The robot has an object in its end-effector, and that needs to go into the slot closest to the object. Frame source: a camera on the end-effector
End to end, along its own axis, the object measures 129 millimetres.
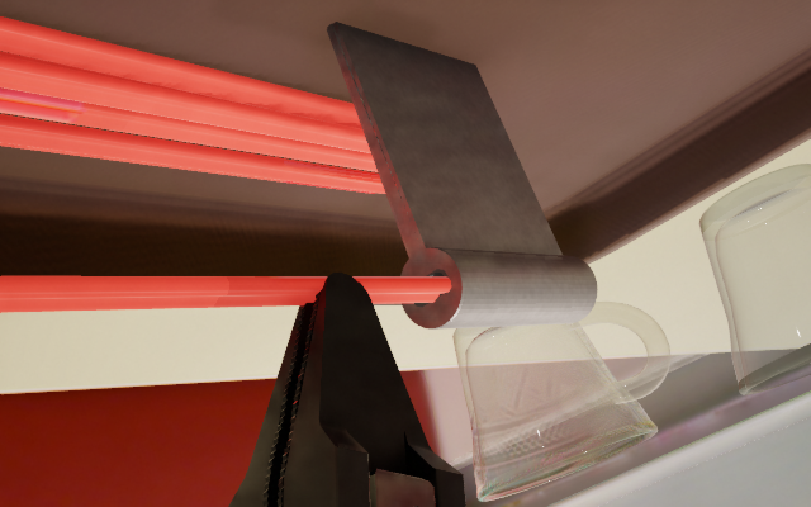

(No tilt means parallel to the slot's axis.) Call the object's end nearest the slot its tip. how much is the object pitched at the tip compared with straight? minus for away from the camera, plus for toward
+8°
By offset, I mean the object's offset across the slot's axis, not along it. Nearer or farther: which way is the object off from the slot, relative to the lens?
Nearer
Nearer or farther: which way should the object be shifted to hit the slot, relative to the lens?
Farther
